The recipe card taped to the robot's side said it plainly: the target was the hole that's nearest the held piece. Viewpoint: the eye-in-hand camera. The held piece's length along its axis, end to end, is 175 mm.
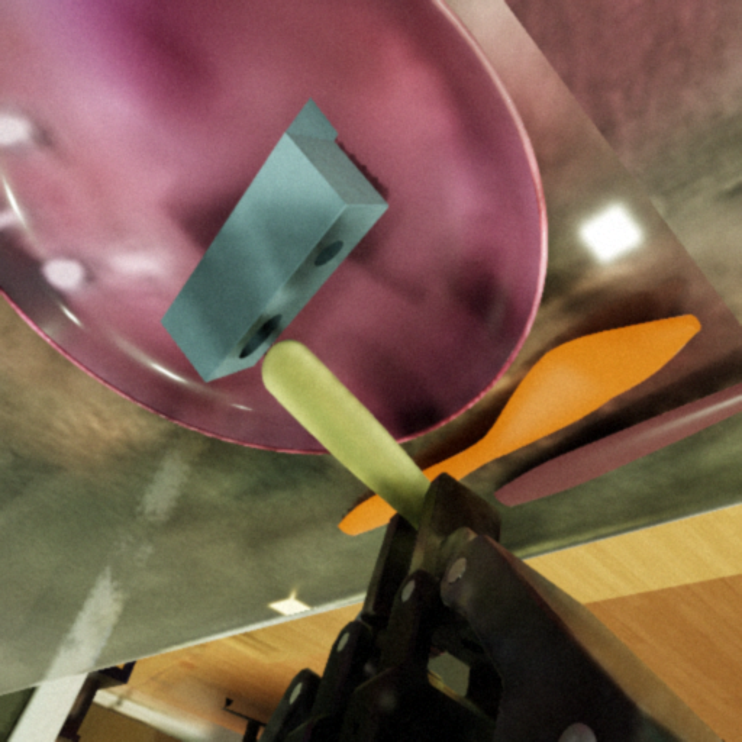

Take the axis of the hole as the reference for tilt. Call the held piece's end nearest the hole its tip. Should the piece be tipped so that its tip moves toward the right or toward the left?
Its tip should move toward the right.
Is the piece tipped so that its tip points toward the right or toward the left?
Its tip points toward the left.
